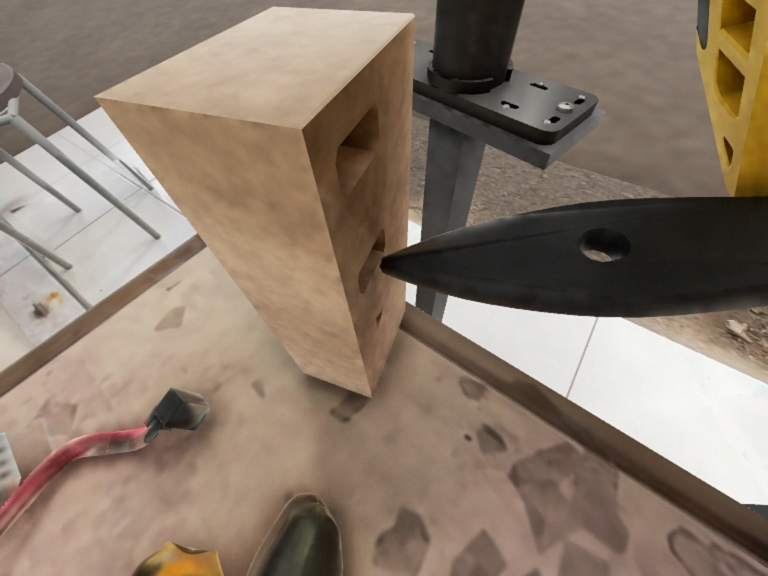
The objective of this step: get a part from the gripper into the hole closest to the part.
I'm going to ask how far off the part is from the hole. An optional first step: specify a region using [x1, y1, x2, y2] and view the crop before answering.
[350, 150, 680, 480]
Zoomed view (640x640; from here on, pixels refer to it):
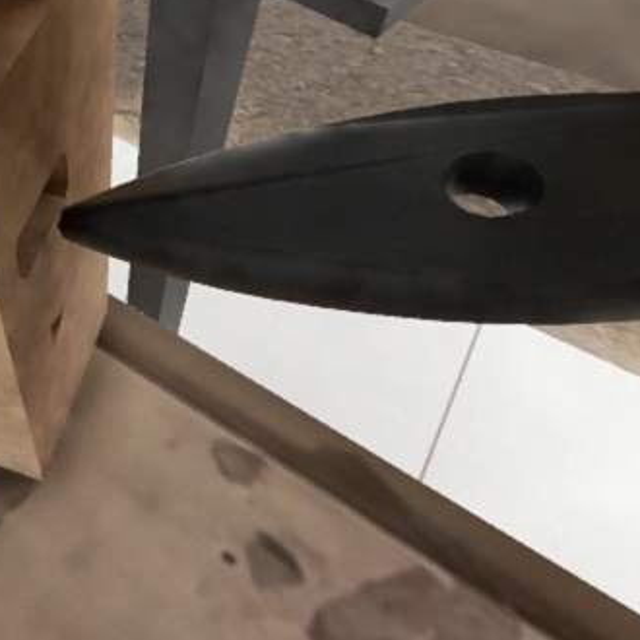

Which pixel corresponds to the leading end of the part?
(61, 223)

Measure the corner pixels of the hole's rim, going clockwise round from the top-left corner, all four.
(66, 144), (68, 191), (21, 288), (13, 246)

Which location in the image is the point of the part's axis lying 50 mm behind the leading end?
(457, 205)

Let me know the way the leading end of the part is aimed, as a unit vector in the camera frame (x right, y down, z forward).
[-0.96, 0.02, 0.29]

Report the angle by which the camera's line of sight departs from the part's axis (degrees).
73°

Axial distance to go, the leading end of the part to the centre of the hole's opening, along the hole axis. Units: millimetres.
1.5 mm

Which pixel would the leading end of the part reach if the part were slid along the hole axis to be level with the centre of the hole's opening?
(52, 221)

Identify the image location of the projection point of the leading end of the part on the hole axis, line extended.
(54, 218)

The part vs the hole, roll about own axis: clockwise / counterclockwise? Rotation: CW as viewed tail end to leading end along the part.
Counterclockwise

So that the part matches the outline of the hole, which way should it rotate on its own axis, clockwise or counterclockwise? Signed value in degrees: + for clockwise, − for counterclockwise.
+4

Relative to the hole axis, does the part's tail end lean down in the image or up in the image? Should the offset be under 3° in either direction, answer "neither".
Up

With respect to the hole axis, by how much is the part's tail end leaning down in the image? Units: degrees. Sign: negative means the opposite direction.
-16

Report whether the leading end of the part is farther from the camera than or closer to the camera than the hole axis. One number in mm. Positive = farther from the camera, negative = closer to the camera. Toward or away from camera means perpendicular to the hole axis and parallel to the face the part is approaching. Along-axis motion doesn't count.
+4.6

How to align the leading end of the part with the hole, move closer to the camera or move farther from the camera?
Closer

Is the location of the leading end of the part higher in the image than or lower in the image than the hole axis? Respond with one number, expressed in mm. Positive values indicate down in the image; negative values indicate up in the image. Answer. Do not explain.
+0.5

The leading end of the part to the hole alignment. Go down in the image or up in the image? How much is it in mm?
Up, 0.5 mm

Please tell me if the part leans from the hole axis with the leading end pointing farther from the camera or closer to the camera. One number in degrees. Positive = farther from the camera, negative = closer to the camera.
+3

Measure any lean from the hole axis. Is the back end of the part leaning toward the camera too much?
Yes
